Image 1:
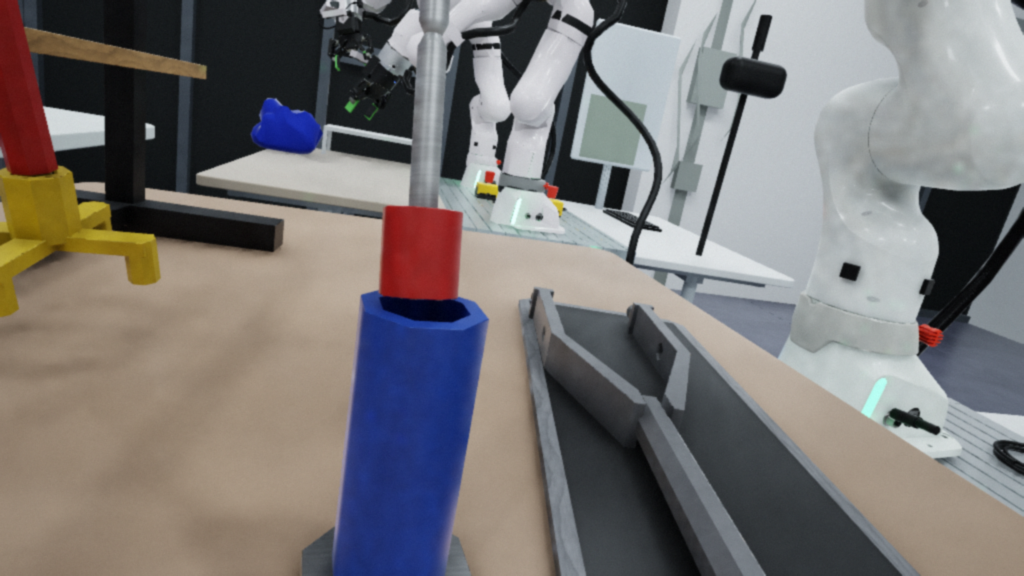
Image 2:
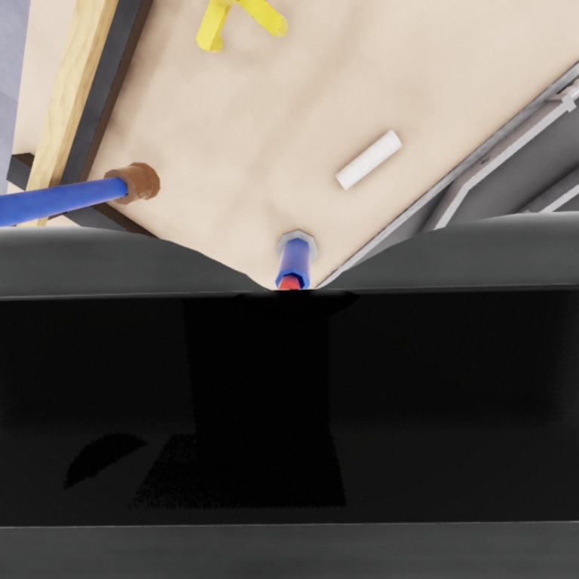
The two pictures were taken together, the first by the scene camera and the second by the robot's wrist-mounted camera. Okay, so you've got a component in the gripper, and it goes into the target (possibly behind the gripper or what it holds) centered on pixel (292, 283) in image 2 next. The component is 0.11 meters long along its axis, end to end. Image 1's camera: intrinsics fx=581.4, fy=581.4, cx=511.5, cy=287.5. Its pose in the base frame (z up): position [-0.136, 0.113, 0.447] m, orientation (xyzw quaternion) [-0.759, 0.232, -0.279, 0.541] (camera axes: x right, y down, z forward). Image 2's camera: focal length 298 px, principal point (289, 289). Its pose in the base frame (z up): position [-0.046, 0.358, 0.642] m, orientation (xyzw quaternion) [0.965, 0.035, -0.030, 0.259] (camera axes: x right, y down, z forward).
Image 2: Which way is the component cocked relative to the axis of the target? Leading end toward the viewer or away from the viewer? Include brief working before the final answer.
Leading end at (289, 285)
10 mm back along its center line: (289, 288)
If it were straight, that would be at (288, 290)
The difference has a component of 2.2 px toward the viewer
At about 0.98 px/mm, that's 2.2 / 0.98 = 2.2 mm
Its tail end leans asin(2.2 / 10) = 13° that way, so its leading end points away from the viewer
=> away
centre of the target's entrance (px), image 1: (424, 306)
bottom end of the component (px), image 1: (417, 296)
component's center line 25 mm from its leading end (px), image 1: (424, 192)
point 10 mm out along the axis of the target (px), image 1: (430, 267)
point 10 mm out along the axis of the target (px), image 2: (291, 289)
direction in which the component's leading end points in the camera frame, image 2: [0.00, -0.30, 0.95]
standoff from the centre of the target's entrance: 2.8 mm
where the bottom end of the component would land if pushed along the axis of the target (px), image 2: (289, 283)
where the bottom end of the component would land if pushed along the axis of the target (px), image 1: (416, 307)
